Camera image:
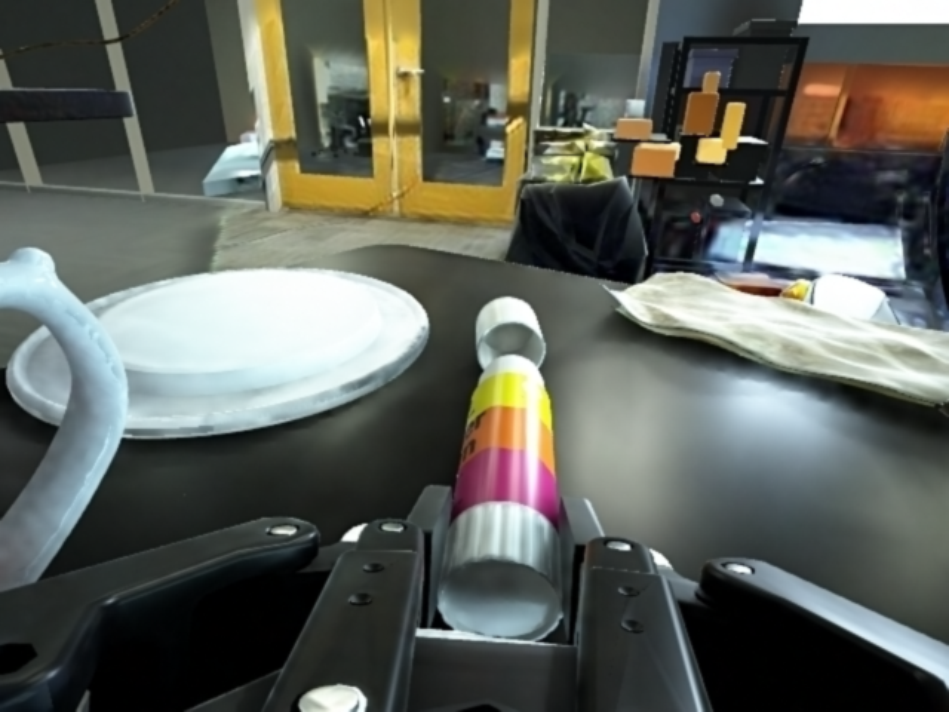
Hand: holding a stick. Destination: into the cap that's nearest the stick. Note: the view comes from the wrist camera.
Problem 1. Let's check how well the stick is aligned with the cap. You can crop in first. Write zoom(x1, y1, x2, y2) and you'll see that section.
zoom(380, 280, 710, 610)
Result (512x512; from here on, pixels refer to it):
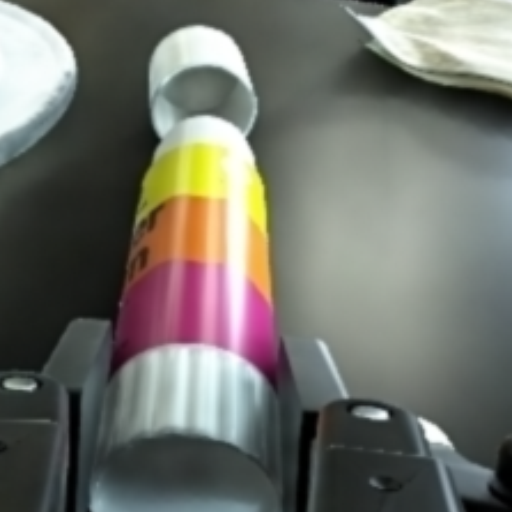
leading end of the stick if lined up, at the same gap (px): [211, 150]
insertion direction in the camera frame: [-0.02, -0.44, 0.90]
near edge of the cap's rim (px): [195, 65]
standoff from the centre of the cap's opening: 0.0240 m
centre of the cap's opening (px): [203, 110]
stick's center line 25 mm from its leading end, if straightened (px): [212, 208]
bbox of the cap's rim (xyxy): [154, 64, 252, 154]
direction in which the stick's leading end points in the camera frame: [0.09, -0.44, 0.89]
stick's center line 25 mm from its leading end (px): [201, 207]
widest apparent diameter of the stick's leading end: 92 px
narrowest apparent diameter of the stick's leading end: 80 px
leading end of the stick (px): [204, 156]
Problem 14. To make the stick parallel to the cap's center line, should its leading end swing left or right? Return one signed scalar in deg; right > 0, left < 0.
-6
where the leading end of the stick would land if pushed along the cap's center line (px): [197, 115]
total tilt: 6 deg
